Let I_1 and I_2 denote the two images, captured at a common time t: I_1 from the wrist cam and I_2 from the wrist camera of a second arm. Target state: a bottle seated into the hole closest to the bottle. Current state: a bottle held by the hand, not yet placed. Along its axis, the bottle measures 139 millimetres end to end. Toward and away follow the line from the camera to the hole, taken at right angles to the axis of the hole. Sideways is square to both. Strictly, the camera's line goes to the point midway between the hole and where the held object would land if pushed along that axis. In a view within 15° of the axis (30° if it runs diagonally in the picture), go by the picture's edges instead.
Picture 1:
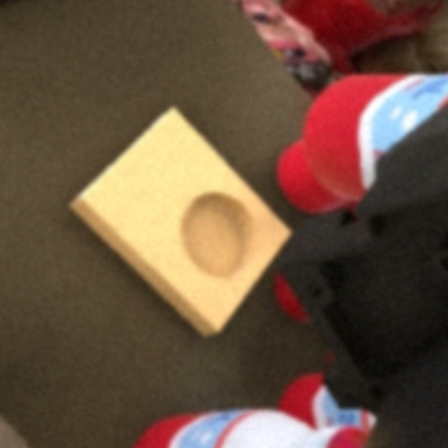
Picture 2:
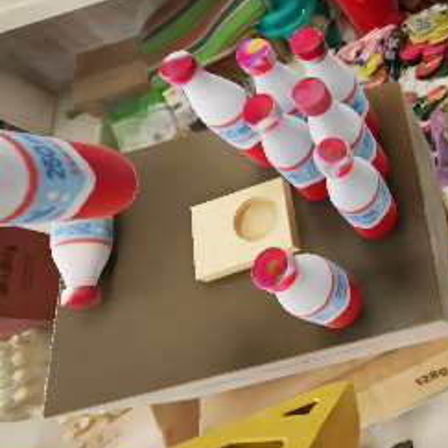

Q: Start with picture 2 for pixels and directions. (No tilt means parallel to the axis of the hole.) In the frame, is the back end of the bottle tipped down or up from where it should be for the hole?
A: down

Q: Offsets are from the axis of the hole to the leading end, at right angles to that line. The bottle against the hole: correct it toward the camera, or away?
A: toward the camera

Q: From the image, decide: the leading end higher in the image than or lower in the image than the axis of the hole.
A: lower

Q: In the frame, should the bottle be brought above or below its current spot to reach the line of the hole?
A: Above

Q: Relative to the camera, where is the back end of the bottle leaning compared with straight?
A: Toward the camera
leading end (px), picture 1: x=353, y=136
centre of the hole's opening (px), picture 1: x=220, y=234
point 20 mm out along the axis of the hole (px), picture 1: x=239, y=224
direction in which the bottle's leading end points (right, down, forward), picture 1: [-0.45, -0.14, 0.88]
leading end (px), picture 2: x=100, y=181
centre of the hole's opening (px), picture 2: x=255, y=218
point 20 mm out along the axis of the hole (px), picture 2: x=242, y=211
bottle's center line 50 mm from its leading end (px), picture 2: x=36, y=179
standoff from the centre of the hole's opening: 143.3 mm
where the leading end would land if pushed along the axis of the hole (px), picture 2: x=240, y=238
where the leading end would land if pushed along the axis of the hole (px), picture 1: x=180, y=230

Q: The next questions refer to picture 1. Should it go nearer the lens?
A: No

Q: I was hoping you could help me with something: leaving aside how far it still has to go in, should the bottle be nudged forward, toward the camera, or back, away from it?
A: back
